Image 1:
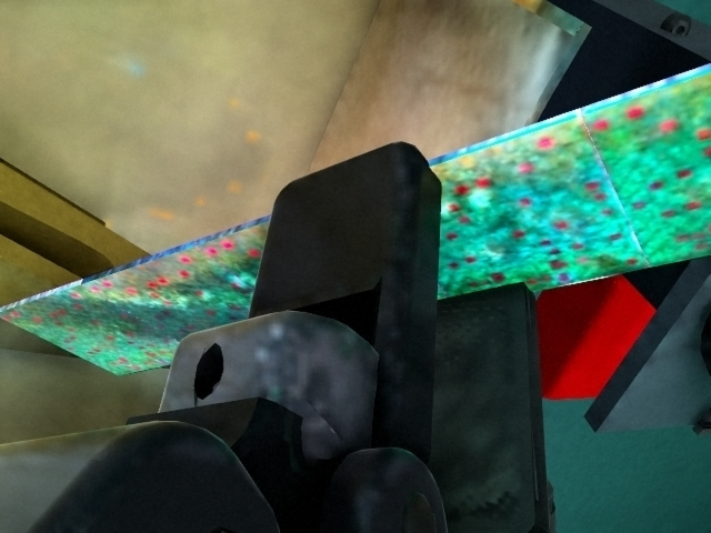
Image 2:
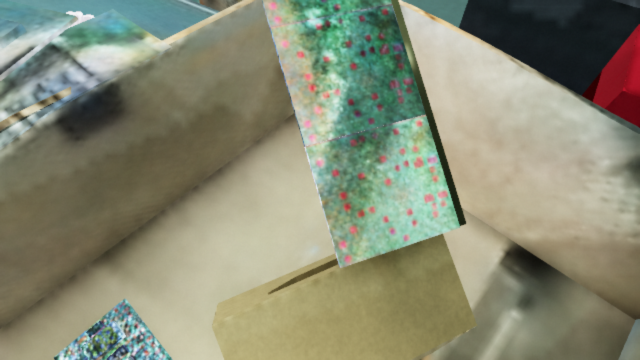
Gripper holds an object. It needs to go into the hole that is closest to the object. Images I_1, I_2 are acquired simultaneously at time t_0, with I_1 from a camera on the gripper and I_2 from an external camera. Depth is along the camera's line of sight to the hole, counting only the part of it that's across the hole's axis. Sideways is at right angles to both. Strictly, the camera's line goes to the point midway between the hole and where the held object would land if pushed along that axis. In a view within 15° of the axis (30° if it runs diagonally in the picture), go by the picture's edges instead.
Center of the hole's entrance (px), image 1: [36, 234]
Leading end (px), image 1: [69, 342]
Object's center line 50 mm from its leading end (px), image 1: [239, 297]
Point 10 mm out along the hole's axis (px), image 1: [59, 222]
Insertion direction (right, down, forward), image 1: [-0.78, 0.23, 0.58]
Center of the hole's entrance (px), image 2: [330, 264]
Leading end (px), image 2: [405, 244]
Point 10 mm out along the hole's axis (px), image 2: [317, 230]
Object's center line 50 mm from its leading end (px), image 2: [345, 44]
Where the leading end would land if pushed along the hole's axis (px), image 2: [407, 251]
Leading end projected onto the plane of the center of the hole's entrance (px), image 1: [65, 343]
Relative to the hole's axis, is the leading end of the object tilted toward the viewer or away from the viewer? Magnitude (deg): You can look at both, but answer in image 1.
Toward, 4°
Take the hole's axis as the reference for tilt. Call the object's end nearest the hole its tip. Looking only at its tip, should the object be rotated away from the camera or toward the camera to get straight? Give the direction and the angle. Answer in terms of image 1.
Away from the camera, 4°
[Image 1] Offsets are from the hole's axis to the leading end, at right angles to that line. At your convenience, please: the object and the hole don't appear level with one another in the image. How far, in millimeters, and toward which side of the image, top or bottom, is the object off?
Toward the bottom, 23.9 mm
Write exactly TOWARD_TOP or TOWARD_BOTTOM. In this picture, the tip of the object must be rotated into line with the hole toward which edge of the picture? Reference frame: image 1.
TOWARD_BOTTOM
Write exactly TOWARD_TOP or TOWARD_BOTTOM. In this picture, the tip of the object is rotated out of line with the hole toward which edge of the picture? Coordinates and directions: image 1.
TOWARD_TOP
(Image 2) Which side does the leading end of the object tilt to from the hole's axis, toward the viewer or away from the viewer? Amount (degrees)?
Toward, 3°
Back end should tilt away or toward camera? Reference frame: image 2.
toward
